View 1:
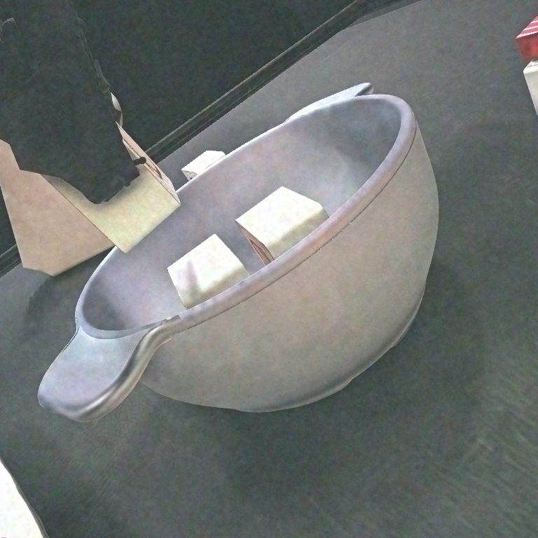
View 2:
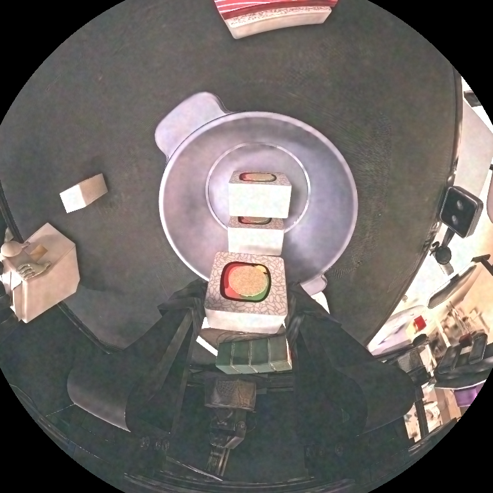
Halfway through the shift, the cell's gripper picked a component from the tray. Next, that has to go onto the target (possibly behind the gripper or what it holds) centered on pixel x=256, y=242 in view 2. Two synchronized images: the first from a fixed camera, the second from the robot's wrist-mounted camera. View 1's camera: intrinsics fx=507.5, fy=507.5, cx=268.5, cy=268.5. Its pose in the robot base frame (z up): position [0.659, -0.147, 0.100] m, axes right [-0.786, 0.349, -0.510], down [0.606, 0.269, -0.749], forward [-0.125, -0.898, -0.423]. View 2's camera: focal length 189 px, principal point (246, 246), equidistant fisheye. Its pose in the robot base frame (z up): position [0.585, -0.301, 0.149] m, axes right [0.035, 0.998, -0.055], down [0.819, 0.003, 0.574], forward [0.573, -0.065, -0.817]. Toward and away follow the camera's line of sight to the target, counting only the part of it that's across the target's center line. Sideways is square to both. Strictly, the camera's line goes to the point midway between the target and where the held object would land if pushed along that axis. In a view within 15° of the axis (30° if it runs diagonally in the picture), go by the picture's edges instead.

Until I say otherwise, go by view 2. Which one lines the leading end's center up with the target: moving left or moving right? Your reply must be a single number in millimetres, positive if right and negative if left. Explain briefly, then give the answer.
Leading end at (250, 236), target at (256, 242)
Gap along the axis ≈ 6.4 mm
Pushed straight on, it lands at (251, 230)
Its miss has a component of 5.4 px left
Scale that way ≈ 1.52 px/mm
Offset = 5.4 / 1.52 = 3.6 mm
Final answer: 3.6
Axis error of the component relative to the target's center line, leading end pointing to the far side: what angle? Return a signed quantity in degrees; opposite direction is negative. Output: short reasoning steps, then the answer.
Leading end at (250, 236)
50 mm back along its center line: (244, 308)
If it were straight, that would be at (246, 300)
The difference has a component of 8.6 px to the far side
At about 1.41 px/mm, that's 8.6 / 1.41 = 6.1 mm
Its tail end leans asin(6.1 / 50) = 7° that way, so its leading end points to the near side
Final answer: -7
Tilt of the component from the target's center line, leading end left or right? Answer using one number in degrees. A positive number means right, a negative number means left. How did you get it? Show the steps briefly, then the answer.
Leading end at (250, 236)
50 mm back along its center line: (244, 308)
If it were straight, that would be at (246, 300)
The difference has a component of 1.1 px left
At about 2.36 px/mm, that's 1.1 / 2.36 = 0.5 mm
Its tail end leans asin(0.5 / 50) = 1° that way, so its leading end points right
Final answer: 1
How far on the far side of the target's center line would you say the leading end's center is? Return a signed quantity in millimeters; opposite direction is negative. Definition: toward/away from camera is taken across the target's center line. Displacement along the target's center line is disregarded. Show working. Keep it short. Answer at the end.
View 2: leading end at (250, 236), target at (256, 242)
View 1: leading end at (208, 230), target at (199, 264)
Let g be the gap along the axis, d the offset away from view 2's camera, and s the offset to the right in view 2
s ≈ -3.6 mm
In view 2 it looks -3.9 mm out along the axis: 0.56 g + 0.83 d + 0.02 s = -3.9
In view 1 it looks 7.1 mm out along the axis: 0.94 g + 0.01 d - 0.34 s = 7.1
Solving: g = 6.3 mm, d = -8.9 mm
Final answer: -8.9
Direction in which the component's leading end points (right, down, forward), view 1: [0.61, 0.67, 0.42]
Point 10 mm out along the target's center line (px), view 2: (255, 251)
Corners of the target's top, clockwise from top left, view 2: (228, 227), (284, 229), (280, 256), (230, 254)
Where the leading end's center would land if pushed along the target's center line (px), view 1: (219, 245)
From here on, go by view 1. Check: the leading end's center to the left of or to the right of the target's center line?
Right
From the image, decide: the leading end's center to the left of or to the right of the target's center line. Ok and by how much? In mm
Right, 8.8 mm
